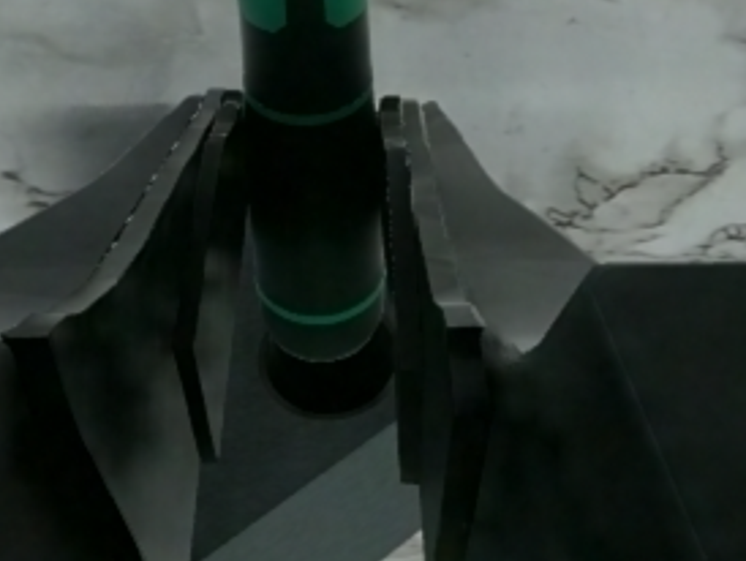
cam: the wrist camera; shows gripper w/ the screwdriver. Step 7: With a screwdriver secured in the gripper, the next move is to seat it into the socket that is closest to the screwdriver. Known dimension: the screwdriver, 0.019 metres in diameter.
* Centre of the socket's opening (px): [330, 355]
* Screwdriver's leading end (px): [323, 319]
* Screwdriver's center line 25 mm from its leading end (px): [316, 206]
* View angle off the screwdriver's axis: 37°
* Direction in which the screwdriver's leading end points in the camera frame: [0.01, 0.77, 0.64]
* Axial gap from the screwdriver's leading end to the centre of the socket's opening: 6.5 mm
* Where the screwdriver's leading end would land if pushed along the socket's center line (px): [325, 344]
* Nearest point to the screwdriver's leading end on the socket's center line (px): [328, 329]
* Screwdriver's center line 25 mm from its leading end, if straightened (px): [315, 208]
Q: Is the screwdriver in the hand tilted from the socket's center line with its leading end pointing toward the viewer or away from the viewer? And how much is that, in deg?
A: 1° toward
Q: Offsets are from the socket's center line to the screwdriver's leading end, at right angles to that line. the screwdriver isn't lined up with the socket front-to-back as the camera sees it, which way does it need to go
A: forward, toward the camera
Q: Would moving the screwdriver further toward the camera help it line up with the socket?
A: Yes
